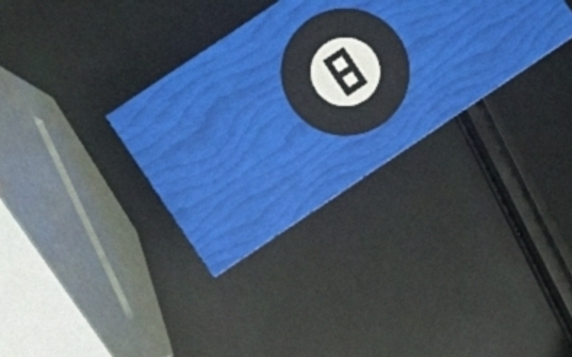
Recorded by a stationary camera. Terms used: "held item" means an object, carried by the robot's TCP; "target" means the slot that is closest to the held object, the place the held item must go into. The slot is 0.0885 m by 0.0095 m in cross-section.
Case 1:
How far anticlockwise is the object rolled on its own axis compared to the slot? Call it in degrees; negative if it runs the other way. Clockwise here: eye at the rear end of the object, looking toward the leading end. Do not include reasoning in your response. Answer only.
-0.8

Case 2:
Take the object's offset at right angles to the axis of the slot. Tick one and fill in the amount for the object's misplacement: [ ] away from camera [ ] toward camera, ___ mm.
Away from camera, 29.6 mm

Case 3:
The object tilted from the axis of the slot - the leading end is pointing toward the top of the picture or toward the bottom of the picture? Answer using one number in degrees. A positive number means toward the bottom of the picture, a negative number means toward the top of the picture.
+8.1

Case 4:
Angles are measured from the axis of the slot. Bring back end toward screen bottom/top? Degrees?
Toward screen bottom, 8.1°
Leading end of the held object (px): [160, 197]
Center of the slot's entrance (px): [84, 218]
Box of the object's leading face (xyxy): [104, 115, 215, 277]
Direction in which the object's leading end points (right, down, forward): [-0.83, 0.56, -0.03]

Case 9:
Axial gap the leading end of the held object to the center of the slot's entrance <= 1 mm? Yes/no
No
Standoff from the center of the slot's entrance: 25.3 mm
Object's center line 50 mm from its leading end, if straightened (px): [264, 147]
